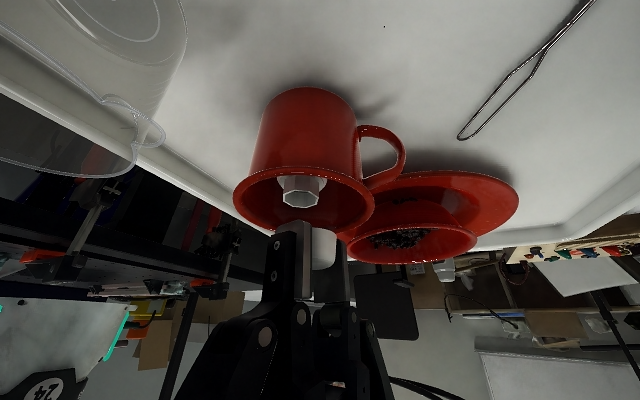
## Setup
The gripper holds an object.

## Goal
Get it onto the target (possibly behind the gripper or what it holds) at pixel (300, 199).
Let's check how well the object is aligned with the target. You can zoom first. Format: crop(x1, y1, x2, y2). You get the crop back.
crop(260, 140, 380, 260)
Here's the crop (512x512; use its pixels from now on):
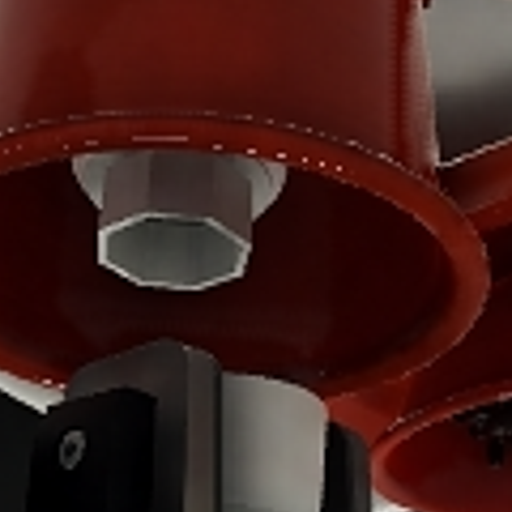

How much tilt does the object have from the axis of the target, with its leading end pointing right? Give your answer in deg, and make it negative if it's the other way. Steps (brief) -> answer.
Leading end at (214, 414)
10 mm back along its center line: (212, 484)
If it were straight, that would be at (210, 484)
The difference has a component of 1.4 px right
At about 7.29 px/mm, that's 1.4 / 7.29 = 0.2 mm
Its back end leans asin(0.2 / 10) = 1° that way, so its leading end points left
So: -1

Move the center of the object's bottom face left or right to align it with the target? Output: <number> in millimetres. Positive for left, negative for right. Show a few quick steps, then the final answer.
Leading end at (214, 414), target at (172, 253)
Gap along the axis ≈ 29.9 mm
Pushed straight on, it lands at (222, 234)
Its miss has a component of 48.5 px right
Scale that way ≈ 6.2 px/mm
Offset = 48.5 / 6.2 = 7.8 mm
So: 7.8

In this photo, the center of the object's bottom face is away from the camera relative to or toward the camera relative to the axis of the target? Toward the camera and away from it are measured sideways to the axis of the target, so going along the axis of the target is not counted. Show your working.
Leading end at (214, 414), target at (172, 253)
Gap along the axis ≈ 29.9 mm
Pushed straight on, it lands at (222, 234)
Its miss has a component of 21.8 px toward the camera
Scale that way ≈ 3.1 px/mm
Offset = 21.8 / 3.1 = 7.0 mm
So: toward
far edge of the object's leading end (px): (209, 448)
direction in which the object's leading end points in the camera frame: [0.00, -0.87, 0.49]
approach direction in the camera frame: [0.02, -0.87, 0.49]
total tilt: 1°
